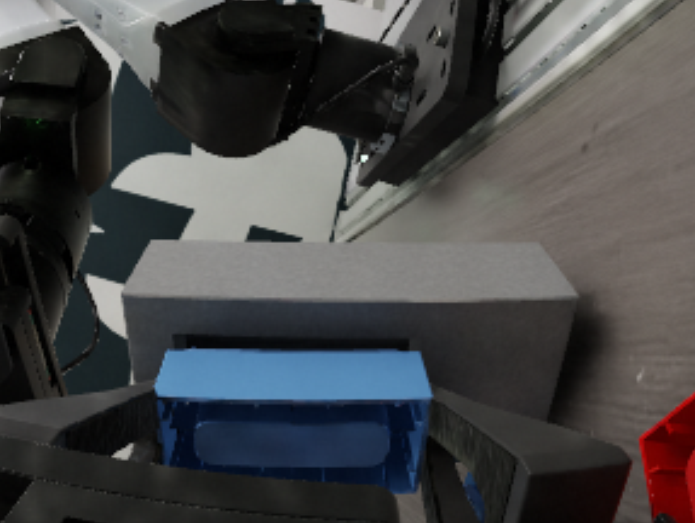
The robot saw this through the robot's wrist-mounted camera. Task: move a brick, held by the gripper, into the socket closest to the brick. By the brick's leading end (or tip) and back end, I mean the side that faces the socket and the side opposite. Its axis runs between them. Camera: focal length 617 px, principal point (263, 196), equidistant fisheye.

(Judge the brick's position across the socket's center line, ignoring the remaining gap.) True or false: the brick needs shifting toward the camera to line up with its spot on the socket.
False

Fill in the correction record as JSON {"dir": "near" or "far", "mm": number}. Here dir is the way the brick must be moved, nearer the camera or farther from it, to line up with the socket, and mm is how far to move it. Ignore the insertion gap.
{"dir": "far", "mm": 2.3}
